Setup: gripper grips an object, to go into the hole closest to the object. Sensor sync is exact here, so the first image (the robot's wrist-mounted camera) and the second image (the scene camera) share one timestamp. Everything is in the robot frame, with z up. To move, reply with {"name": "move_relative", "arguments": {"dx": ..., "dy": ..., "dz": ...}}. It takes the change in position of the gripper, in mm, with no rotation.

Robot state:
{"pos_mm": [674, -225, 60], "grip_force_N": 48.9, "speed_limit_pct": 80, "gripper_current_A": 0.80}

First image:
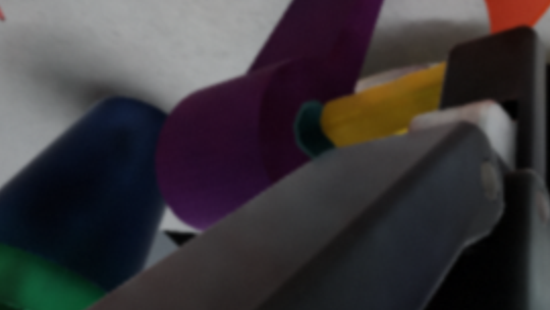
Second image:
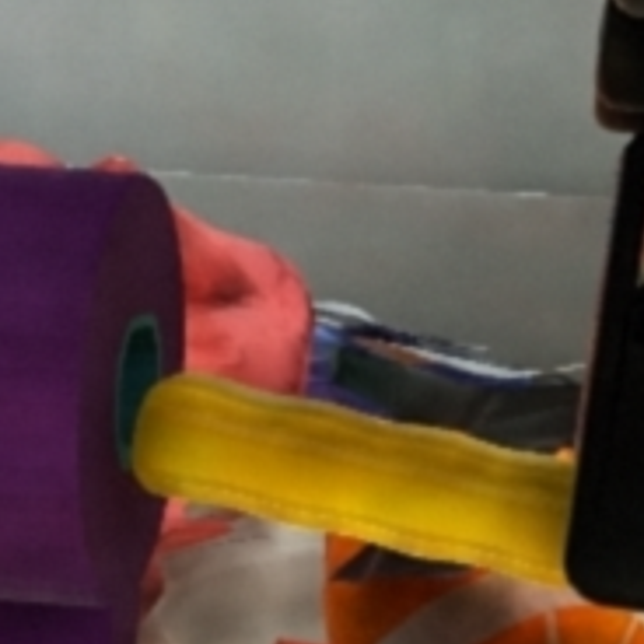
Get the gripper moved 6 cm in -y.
{"name": "move_relative", "arguments": {"dx": 0, "dy": -60, "dz": 0}}
